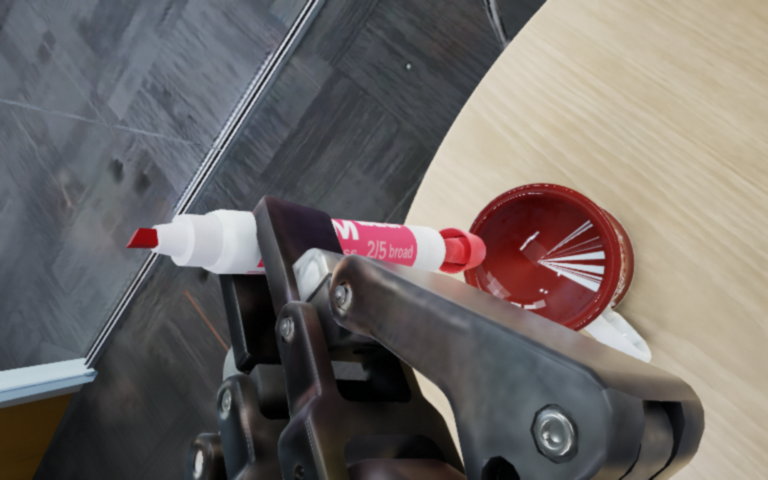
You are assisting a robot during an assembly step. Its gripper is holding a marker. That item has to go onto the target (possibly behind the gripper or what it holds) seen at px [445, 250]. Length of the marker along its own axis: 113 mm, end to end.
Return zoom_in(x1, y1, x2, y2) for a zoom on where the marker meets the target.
zoom_in(360, 200, 490, 330)
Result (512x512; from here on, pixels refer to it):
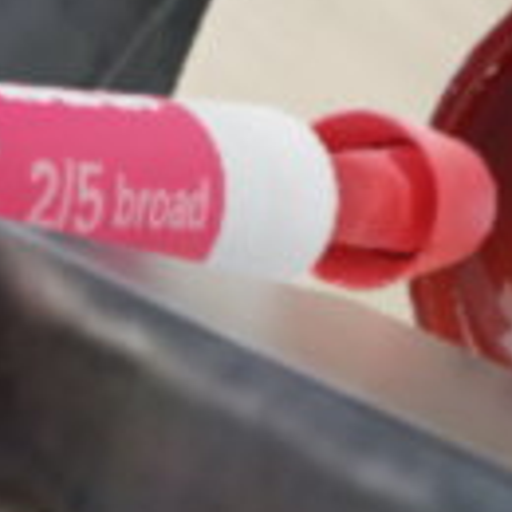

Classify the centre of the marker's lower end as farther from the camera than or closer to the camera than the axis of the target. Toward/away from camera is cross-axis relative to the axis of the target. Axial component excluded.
farther

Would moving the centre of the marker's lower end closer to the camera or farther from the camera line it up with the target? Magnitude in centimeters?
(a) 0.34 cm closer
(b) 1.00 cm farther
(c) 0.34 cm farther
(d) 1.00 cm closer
a

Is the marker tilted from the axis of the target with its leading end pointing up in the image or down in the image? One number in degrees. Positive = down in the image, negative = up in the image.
0

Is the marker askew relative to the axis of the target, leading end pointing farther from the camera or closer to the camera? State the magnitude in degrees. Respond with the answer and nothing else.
closer, 12°

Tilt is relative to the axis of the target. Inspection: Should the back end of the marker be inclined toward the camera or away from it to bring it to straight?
The back end should be inclined 12° toward the camera.

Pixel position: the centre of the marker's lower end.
x=263, y=199

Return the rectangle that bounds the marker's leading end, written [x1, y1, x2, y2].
[191, 107, 340, 293]

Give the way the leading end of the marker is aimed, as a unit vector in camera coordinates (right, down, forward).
[0.66, 0.04, 0.75]

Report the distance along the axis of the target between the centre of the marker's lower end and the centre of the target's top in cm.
1.01 cm

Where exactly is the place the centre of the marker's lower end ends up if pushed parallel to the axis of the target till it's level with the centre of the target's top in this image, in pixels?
x=305, y=201

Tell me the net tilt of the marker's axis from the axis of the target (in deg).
12°
